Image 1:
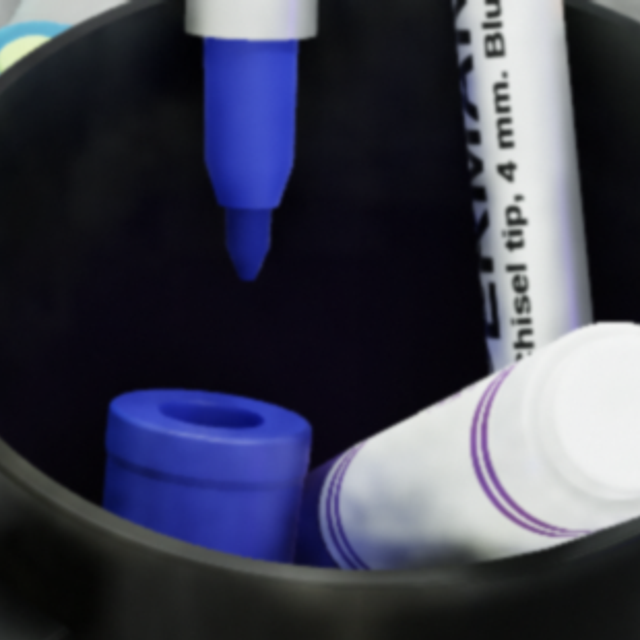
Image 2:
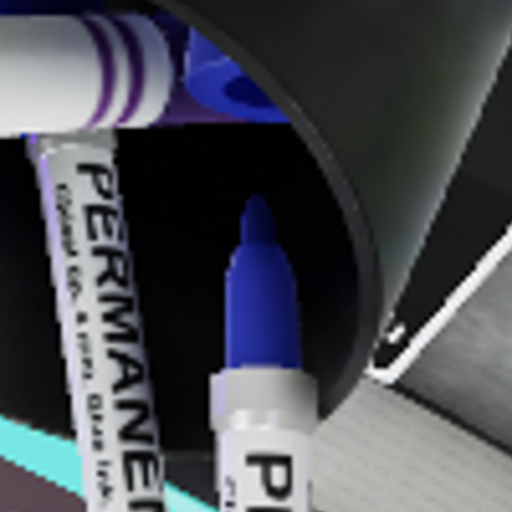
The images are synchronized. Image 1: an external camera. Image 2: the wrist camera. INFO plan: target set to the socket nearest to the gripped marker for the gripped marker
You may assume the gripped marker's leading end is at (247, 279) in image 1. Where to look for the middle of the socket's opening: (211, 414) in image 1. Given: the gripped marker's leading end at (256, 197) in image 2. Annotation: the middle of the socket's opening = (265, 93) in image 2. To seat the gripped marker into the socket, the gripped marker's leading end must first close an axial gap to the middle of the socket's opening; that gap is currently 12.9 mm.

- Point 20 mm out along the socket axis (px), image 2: (255, 246)

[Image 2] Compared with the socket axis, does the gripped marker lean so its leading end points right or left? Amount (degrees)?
Left, 6°

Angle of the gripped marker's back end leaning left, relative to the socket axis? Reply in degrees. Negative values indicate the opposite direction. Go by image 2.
-6
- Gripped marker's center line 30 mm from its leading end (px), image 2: (264, 439)
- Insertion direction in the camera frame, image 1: [-0.11, 0.97, 0.24]
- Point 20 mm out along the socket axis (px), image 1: (235, 205)

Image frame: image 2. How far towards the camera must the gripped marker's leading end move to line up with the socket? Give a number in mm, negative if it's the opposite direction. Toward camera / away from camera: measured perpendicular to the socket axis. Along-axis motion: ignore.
2.4
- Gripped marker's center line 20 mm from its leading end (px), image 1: (252, 65)
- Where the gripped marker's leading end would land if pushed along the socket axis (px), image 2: (262, 100)

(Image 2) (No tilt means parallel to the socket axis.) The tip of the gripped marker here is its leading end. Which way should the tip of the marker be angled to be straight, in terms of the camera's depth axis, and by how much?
Toward the camera, 2°

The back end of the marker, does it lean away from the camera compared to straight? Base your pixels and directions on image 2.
No
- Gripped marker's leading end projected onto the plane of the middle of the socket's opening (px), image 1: (231, 413)

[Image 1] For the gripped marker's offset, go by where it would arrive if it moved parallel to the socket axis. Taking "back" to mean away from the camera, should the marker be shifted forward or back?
forward

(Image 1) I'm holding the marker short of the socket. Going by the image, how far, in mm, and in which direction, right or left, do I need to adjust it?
1.9 mm, left

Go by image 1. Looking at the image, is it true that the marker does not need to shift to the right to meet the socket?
Yes

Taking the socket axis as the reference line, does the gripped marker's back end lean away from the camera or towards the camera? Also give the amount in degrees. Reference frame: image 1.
Away, 3°
